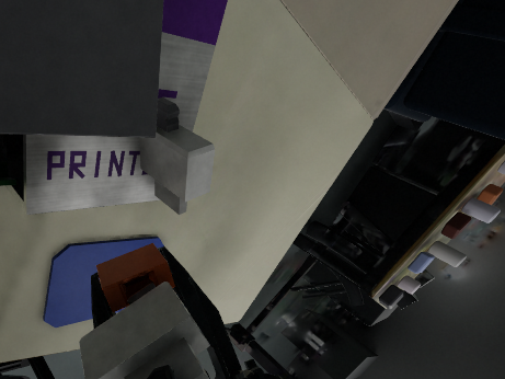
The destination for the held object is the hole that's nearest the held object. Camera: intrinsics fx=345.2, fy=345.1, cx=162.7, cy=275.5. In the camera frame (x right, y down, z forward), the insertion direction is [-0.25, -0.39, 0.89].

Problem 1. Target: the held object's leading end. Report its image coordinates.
(142, 293)
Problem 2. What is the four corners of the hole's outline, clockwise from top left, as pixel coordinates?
(119, 284), (152, 271), (159, 290), (127, 303)
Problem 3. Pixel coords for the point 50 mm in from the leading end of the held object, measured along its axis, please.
(179, 369)
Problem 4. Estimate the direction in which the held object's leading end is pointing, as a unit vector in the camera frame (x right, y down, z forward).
[-0.30, -0.47, 0.83]
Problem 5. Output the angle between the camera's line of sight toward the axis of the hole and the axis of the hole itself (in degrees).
27 deg
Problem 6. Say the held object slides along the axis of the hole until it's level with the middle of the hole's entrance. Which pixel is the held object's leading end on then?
(141, 291)
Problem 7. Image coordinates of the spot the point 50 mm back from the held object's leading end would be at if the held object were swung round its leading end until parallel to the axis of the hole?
(171, 359)
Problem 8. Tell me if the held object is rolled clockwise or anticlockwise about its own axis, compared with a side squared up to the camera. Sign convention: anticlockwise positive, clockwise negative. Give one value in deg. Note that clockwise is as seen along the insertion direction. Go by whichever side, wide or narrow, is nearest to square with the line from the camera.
10
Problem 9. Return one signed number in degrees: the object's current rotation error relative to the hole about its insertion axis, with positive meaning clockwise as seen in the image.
-14
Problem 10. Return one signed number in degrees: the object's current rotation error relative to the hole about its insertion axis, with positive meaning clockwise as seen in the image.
-14
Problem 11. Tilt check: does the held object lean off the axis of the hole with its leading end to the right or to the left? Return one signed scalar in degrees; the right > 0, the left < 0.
-1
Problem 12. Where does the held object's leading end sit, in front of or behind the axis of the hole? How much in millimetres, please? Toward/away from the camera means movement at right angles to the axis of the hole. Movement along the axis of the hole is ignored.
behind, 2.3 mm
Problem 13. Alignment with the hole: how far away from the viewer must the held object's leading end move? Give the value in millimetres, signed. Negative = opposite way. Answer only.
-2.3
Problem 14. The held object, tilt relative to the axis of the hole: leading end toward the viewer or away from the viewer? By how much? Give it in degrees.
toward, 6 deg
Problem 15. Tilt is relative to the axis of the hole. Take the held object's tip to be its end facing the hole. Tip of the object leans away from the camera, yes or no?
No
